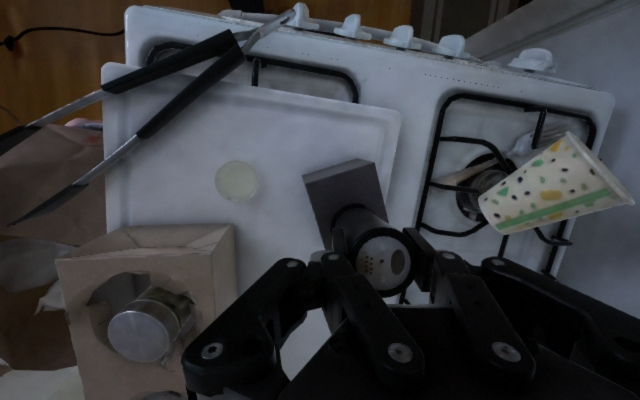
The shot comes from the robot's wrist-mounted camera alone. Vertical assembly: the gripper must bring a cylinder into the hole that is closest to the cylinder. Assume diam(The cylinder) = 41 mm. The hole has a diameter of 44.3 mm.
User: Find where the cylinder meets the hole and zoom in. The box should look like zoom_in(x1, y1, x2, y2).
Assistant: zoom_in(290, 190, 450, 350)
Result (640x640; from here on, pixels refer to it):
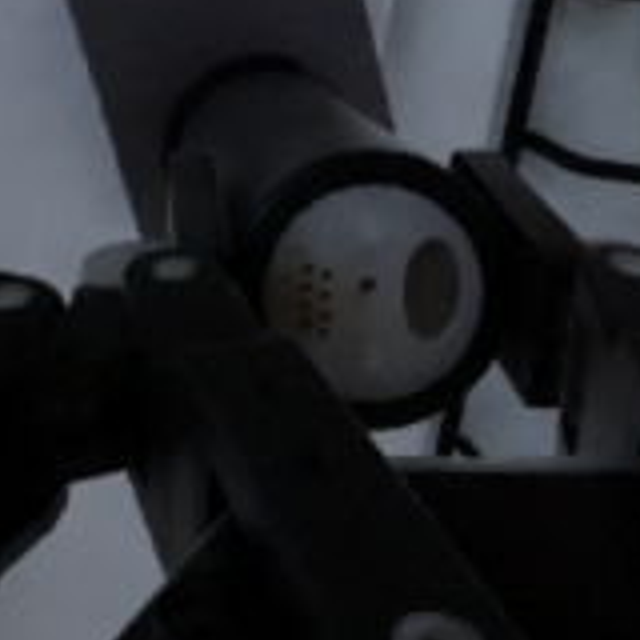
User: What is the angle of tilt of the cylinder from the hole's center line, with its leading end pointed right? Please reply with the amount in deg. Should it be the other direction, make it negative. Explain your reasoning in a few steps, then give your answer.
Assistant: Leading end at x=269, y=164
50 mm back along its center line: x=310, y=220
If it were straight, that would be at x=346, y=262
The difference has a component of 36.2 px left
At about 5.66 px/mm, that's 36.2 / 5.66 = 6.4 mm
Its back end leans asin(6.4 / 50) = 7° that way, so its leading end points right
=> +7
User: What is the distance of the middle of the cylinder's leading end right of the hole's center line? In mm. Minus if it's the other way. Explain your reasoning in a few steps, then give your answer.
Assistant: Leading end at x=269, y=164, hole at x=259, y=150
Gap along the axis ≈ 4.8 mm
Pushed straight in, it lands at x=264, y=157
Its miss has a component of 4.8 px right
Scale that way ≈ 4.37 px/mm
Offset = 4.8 / 4.37 = 1.1 mm
=> +1.1
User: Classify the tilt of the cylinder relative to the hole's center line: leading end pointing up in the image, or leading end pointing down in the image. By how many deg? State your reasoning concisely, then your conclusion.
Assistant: Leading end at x=269, y=164
50 mm back along its center line: x=310, y=220
If it were straight, that would be at x=346, y=262
The difference has a component of 41.7 px up in the image
At about 5.44 px/mm, that's 41.7 / 5.44 = 7.7 mm
Its back end leans asin(7.7 / 50) = 9° that way, so its leading end points down in the image
=> Down, 9°
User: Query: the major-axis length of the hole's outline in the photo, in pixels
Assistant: 198 px
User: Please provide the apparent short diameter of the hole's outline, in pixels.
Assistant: 183 px
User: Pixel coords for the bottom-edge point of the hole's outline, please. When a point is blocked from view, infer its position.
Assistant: x=256, y=242
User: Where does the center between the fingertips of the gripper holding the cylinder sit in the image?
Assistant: x=324, y=203
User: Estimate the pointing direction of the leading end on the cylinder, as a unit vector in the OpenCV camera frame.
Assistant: [0.01, -0.07, 1.00]
